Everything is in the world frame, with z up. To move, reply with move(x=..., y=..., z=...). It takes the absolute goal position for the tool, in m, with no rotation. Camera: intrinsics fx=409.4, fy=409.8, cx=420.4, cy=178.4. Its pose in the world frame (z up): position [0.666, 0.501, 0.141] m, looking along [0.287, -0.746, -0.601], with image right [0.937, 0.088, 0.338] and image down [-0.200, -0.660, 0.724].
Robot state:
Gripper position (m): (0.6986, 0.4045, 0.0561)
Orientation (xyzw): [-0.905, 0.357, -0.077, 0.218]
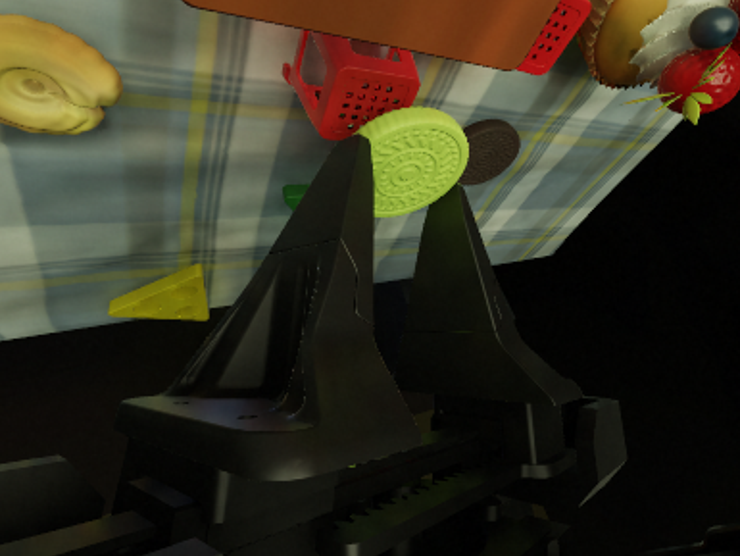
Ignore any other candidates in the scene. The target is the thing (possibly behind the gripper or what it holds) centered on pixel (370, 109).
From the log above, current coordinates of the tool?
(0.6986, 0.4045, 0.0561)
